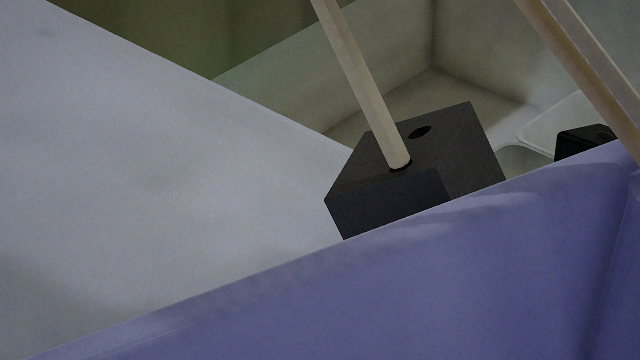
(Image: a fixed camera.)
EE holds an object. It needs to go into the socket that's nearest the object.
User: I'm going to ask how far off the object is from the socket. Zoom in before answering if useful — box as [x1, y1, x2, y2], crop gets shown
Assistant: [350, 80, 480, 210]
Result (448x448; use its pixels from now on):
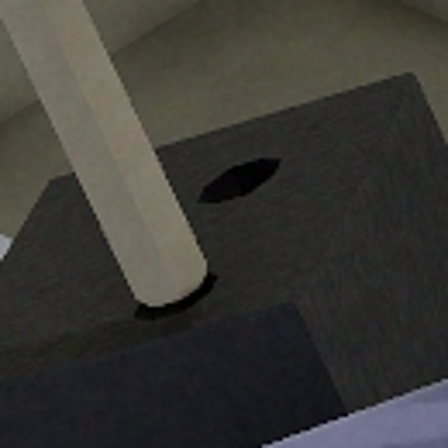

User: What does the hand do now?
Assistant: Swing the object's tail end 4 degrees towards the camera, pivoting on its leading end. Move the object 5.2 mm away from the camera. Then guide it straight in.

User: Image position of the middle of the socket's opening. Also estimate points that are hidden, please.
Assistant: (175, 296)

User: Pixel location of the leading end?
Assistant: (176, 291)

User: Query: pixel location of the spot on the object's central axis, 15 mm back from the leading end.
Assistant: (99, 129)

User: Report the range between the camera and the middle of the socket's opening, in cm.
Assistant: 49.3 cm

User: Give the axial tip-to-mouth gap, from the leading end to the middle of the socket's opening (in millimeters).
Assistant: 2.3 mm

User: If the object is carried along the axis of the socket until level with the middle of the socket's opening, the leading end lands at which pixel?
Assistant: (187, 315)

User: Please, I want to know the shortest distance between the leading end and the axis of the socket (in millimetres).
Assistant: 5.2 mm
